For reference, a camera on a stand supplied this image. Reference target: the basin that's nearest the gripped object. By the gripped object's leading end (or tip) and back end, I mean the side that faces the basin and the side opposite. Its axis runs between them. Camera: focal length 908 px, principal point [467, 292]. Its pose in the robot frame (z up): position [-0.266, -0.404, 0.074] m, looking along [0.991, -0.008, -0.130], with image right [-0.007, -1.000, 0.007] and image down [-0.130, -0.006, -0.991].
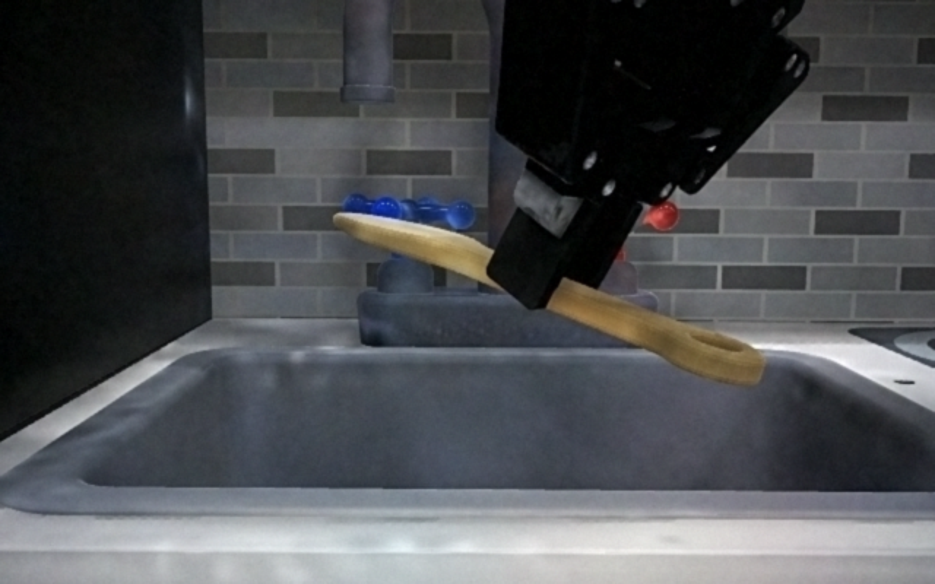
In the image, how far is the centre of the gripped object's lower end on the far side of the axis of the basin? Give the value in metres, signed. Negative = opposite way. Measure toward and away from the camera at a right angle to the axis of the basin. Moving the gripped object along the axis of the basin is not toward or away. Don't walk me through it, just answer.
0.0019
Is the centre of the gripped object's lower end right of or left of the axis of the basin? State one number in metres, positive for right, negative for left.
-0.0015
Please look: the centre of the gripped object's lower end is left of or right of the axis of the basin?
left
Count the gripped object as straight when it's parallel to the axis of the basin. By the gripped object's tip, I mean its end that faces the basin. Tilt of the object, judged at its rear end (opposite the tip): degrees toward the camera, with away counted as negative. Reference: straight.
4°
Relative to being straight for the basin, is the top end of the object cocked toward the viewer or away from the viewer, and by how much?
Toward the viewer, 4°
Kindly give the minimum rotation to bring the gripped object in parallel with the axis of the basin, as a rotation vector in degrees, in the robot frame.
[-14, 5, 0]
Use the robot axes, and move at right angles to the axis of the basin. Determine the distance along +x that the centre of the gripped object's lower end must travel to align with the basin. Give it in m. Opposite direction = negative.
-0.0019
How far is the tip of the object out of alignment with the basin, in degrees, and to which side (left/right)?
14 degrees, left
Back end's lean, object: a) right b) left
a
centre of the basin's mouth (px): [519, 403]
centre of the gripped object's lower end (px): [516, 290]
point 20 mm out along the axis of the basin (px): [520, 341]
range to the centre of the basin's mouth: 29.0 cm
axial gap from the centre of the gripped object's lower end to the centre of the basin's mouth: 0.0356 m
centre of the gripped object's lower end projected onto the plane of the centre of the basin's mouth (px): [514, 401]
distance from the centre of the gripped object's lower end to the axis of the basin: 0.0024 m
